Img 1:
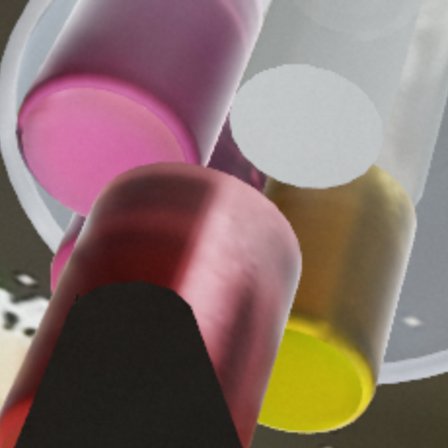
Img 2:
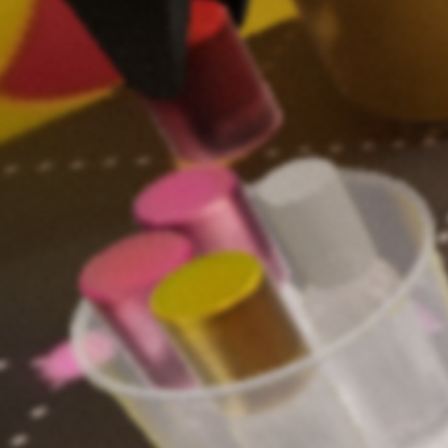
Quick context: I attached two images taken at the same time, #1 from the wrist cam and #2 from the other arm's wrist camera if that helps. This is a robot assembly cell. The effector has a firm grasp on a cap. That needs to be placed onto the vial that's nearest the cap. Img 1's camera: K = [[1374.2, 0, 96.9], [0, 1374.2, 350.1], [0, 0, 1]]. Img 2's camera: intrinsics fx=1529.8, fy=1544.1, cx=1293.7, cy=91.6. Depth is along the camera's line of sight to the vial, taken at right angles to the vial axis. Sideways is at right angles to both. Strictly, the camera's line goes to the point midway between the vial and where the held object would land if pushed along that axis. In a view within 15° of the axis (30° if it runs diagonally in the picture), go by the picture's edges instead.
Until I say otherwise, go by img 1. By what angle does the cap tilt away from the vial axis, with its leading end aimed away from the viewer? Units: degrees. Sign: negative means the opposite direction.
0

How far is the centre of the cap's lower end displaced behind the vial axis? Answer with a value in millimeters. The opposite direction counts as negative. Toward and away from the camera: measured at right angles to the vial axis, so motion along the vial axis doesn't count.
3

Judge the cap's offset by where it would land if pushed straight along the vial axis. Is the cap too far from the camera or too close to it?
Too far from the camera, by 3 mm.

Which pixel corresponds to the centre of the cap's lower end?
x=194, y=246

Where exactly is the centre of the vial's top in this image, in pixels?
x=305, y=128

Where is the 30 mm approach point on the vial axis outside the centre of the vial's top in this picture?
x=210, y=409

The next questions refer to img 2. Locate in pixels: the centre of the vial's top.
x=296, y=180

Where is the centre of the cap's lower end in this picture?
x=227, y=132

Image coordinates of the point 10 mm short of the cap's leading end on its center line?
x=202, y=87

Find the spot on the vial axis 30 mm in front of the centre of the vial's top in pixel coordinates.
x=225, y=45

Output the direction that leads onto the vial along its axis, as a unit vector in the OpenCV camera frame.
[0.00, 0.79, 0.61]

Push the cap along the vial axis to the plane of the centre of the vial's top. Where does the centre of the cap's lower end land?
x=258, y=189

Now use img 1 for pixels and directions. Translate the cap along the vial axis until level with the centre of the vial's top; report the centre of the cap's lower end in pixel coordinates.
x=235, y=139
